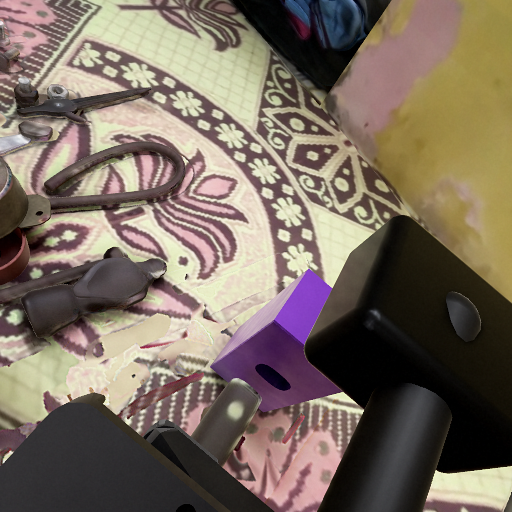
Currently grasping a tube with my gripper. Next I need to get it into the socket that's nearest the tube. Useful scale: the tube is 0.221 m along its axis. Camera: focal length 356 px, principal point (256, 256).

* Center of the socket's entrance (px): (272, 377)
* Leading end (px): (247, 388)
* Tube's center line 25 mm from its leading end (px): (218, 433)
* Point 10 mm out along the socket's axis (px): (262, 393)
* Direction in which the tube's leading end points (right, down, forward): [0.53, -0.62, 0.58]
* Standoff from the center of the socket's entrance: 11 mm
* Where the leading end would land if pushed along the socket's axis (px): (258, 370)
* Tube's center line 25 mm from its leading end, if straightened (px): (218, 433)
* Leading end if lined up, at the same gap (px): (261, 396)

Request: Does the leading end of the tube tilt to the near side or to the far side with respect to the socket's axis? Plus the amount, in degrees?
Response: Near side, 1°

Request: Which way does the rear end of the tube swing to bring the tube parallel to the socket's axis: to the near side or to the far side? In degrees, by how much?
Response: Near side, 1°

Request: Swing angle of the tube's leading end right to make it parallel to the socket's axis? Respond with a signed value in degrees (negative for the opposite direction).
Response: 0

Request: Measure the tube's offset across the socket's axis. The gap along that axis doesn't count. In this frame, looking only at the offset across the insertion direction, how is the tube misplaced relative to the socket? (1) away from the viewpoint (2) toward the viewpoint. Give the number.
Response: 1
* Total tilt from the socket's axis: 1°
